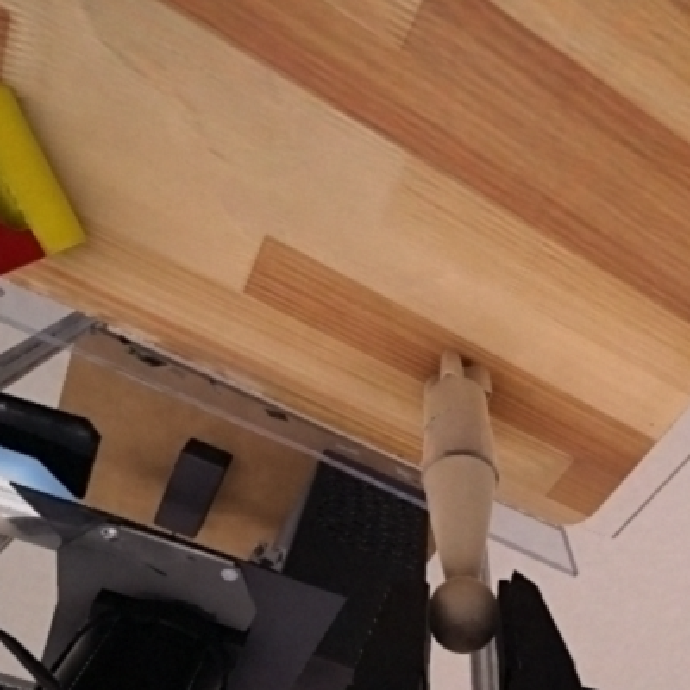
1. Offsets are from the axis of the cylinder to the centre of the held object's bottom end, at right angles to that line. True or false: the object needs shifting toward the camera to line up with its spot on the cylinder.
False

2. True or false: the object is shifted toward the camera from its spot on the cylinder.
True

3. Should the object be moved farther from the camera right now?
Yes

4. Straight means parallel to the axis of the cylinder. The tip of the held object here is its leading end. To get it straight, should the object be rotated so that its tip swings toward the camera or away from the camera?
Away from the camera

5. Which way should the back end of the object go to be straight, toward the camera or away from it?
Toward the camera, by 10°.
